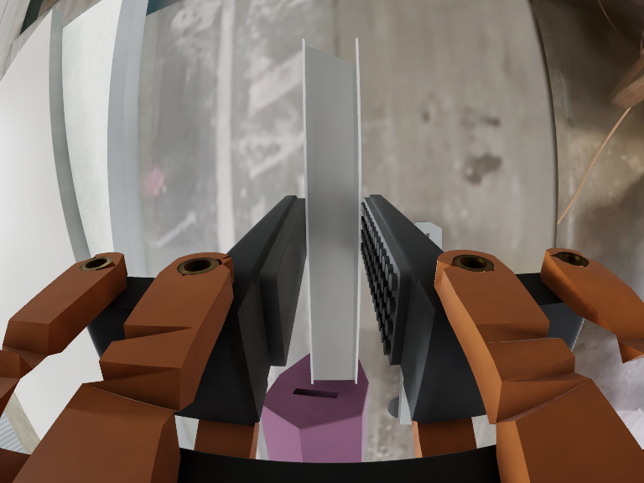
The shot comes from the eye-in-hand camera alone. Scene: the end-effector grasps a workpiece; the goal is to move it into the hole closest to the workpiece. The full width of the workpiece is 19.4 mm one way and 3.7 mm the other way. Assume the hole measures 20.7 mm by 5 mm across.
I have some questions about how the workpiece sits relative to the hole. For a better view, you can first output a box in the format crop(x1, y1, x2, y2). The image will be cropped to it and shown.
crop(200, 190, 470, 460)
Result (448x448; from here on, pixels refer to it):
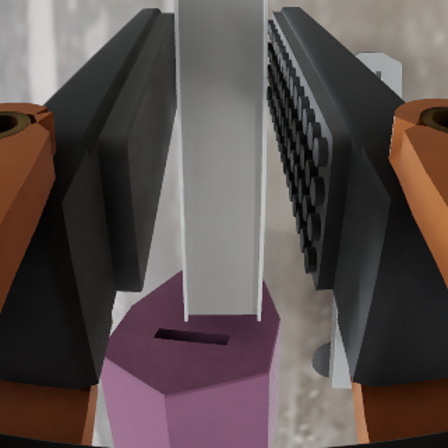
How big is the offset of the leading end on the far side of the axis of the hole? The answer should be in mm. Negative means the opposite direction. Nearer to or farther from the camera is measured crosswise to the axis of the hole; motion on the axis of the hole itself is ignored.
-6.3
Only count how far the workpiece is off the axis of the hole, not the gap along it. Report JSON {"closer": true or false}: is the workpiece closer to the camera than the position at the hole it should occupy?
{"closer": true}
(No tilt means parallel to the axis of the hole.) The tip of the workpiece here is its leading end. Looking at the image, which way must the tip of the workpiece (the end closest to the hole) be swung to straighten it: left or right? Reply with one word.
right
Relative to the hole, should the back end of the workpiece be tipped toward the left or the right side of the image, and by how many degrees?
Toward the left side, 2 degrees
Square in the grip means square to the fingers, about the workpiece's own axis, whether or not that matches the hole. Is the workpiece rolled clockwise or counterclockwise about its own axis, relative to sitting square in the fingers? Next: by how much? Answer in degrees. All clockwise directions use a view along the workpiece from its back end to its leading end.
0°
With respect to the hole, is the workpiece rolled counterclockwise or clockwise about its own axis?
counterclockwise
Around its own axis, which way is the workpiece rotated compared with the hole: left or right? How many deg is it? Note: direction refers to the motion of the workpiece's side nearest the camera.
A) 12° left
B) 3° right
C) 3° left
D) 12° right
D
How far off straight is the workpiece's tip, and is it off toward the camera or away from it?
6°, away from the camera
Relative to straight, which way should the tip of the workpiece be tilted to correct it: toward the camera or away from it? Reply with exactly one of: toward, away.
toward
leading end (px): (222, 317)
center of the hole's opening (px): (191, 336)
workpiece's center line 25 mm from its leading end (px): (222, 235)
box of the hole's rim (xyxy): [153, 328, 230, 345]
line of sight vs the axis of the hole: 56°
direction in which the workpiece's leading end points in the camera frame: [0.02, 0.97, 0.23]
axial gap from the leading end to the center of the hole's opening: 10.1 mm
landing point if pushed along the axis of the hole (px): (224, 347)
